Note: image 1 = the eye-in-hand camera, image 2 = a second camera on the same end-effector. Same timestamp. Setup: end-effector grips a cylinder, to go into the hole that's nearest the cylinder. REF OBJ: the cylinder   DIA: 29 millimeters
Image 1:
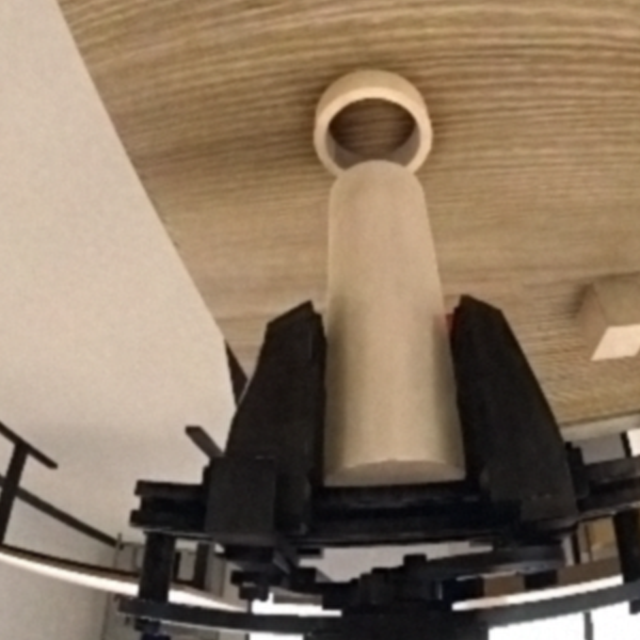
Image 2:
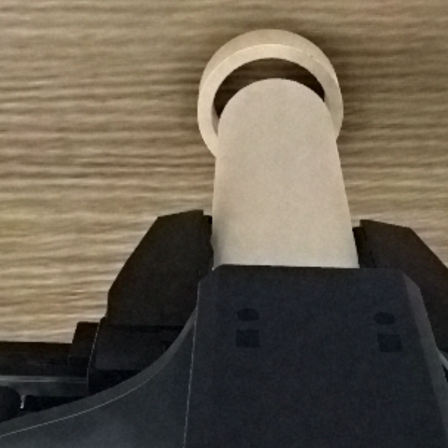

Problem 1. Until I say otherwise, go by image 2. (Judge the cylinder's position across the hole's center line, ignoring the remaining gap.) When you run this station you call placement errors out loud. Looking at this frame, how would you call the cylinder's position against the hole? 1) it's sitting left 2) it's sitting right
2

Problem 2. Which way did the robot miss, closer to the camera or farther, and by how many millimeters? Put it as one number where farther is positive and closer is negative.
-5.3 mm

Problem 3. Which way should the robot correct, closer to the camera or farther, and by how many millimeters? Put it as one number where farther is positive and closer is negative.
+5.3 mm

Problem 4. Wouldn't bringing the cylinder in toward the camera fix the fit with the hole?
No
